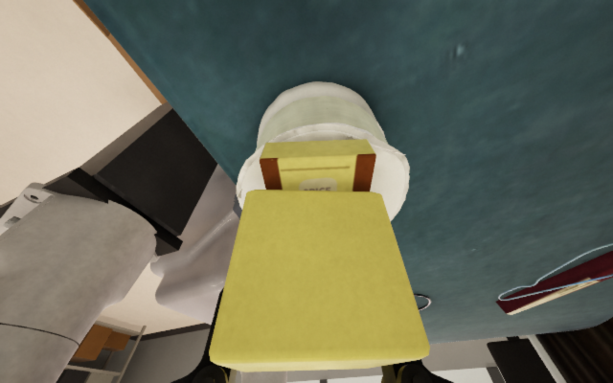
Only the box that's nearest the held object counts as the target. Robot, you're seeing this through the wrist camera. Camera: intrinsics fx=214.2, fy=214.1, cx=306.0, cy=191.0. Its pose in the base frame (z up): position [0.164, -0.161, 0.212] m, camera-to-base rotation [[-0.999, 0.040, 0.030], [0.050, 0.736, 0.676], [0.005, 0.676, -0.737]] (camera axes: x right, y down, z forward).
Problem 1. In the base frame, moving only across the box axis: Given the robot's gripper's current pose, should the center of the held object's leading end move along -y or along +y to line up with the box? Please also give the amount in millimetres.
+y, 11 mm
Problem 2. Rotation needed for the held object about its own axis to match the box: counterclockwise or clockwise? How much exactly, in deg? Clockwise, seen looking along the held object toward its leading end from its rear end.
Counterclockwise, 6.8 degrees
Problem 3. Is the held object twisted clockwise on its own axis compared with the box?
Yes
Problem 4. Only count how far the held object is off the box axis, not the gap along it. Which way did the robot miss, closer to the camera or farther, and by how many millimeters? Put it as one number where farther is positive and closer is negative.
-11 mm
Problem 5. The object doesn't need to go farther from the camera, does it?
Yes, it does.
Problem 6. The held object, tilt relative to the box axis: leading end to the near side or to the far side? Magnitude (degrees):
Near side, 5.9 degrees
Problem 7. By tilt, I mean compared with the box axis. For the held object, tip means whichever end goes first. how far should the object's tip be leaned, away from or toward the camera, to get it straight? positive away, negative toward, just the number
+5.9°
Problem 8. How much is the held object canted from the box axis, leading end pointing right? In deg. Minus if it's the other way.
-0.8
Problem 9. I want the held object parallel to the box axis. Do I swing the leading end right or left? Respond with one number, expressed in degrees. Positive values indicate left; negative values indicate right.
-0.8
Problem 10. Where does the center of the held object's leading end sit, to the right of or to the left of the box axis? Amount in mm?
Left, 7 mm
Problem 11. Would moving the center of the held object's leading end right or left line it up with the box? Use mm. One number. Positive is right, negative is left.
+7
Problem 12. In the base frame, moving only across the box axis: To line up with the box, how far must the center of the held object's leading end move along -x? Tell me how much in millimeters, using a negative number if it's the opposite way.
+7
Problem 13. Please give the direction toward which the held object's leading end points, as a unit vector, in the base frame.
[0.01, -0.10, -0.99]
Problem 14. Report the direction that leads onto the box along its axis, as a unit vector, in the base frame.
[0.00, 0.00, -1.00]
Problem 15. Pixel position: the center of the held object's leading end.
(309,226)
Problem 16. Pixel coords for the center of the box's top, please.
(319,230)
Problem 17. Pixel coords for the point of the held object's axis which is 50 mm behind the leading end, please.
(313,312)
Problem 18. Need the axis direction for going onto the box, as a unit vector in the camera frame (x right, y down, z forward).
[0.00, -0.68, 0.74]
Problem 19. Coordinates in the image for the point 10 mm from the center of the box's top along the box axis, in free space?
(320,242)
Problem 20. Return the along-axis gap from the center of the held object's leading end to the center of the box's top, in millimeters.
5 mm
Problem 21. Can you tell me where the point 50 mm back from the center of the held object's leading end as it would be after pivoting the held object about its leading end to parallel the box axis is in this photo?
(311,309)
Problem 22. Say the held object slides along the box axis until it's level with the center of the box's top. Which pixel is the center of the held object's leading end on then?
(309,220)
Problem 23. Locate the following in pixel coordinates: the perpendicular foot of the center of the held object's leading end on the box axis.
(320,235)
